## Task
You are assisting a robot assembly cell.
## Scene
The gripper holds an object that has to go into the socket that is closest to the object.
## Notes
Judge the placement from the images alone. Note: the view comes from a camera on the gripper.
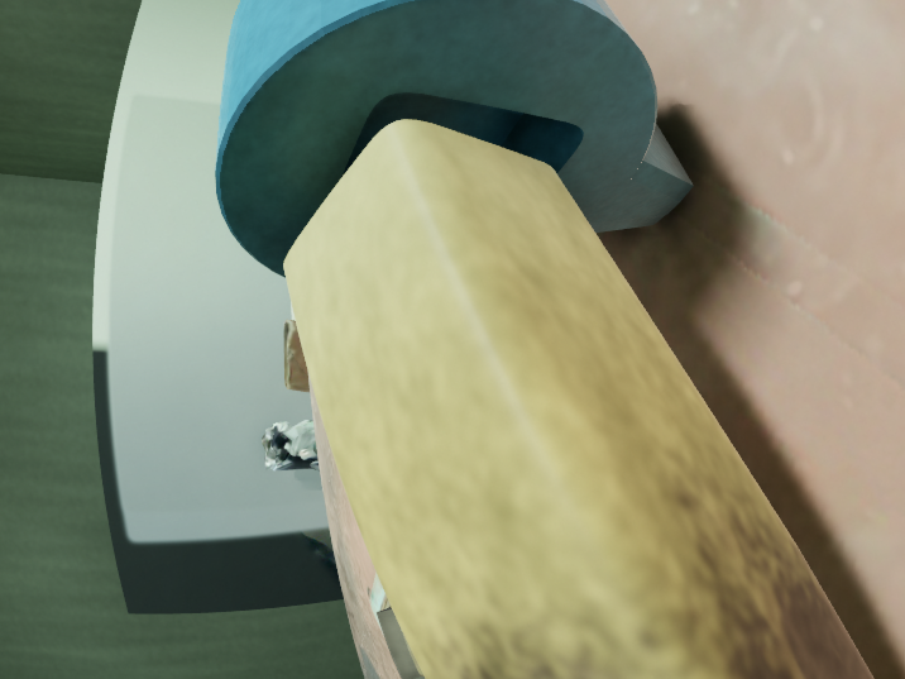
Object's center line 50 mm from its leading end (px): [550, 494]
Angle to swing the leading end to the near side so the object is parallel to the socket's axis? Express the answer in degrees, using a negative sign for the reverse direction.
-1.9
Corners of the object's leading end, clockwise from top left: [390, 103], [553, 160], [436, 273], [276, 259]
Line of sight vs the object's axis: 56.6 degrees
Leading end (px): [417, 207]
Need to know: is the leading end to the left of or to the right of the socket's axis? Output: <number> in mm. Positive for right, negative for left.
-6.3
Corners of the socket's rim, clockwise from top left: [379, 86], [594, 127], [495, 250], [315, 244]
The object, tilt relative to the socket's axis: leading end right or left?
Left
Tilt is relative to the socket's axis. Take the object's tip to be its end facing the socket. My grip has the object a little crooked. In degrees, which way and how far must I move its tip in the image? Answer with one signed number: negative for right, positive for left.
-7.0°
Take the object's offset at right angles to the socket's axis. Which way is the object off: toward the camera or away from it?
Toward the camera, 3.2 mm.
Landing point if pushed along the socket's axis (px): [412, 185]
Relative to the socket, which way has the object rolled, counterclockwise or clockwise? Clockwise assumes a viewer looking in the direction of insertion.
Clockwise
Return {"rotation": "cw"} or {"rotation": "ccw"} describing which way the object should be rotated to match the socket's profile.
{"rotation": "ccw"}
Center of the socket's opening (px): [449, 187]
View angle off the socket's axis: 53.6 degrees
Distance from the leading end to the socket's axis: 7.1 mm
